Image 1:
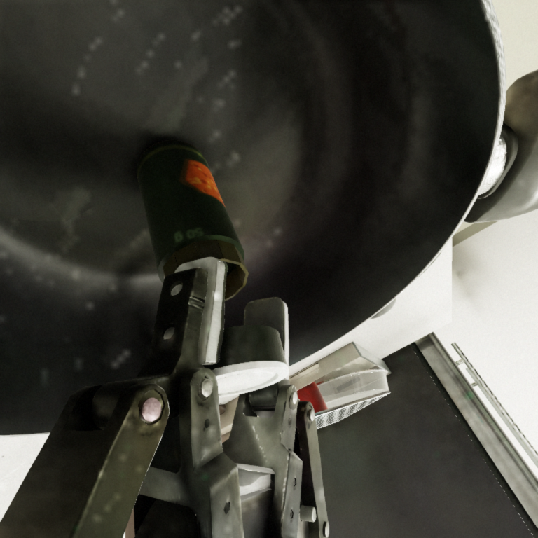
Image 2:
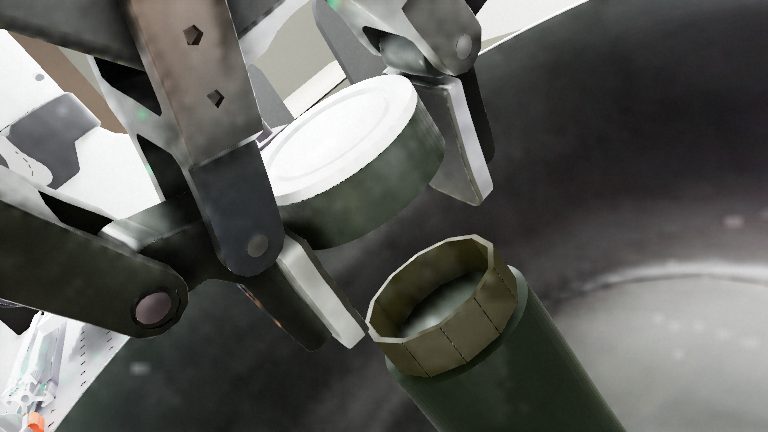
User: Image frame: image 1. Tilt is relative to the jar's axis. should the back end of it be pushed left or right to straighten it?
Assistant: right

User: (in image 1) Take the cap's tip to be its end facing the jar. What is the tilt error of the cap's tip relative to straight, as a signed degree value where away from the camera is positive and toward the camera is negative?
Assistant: -3°

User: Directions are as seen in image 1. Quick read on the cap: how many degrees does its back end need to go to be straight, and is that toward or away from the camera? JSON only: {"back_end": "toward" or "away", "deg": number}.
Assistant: {"back_end": "toward", "deg": 3}

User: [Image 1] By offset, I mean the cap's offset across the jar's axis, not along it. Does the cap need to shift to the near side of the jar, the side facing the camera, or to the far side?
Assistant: near
